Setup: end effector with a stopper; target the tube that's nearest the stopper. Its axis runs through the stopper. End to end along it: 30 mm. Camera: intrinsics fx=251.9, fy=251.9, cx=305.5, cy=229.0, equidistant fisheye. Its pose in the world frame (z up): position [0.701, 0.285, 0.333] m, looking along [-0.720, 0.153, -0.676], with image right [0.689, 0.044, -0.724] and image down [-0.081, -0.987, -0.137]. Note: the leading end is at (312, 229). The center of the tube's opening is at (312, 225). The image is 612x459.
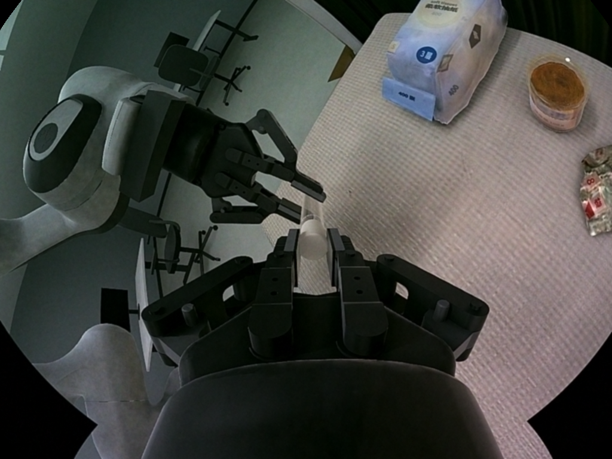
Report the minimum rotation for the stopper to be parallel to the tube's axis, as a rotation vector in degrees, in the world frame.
[0, 0, 0]

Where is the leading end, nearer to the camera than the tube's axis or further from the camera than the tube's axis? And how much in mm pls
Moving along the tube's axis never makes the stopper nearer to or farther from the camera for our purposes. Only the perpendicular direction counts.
7 mm nearer

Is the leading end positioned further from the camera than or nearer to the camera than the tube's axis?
nearer

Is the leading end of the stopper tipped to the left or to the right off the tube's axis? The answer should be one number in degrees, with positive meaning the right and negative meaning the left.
0

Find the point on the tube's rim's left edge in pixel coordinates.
(301, 225)

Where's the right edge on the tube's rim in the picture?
(322, 225)

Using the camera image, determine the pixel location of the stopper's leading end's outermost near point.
(312, 218)

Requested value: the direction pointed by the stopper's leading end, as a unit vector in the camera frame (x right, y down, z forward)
[0.01, -0.39, 0.92]

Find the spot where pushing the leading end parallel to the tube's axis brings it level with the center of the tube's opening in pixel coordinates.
(312, 217)
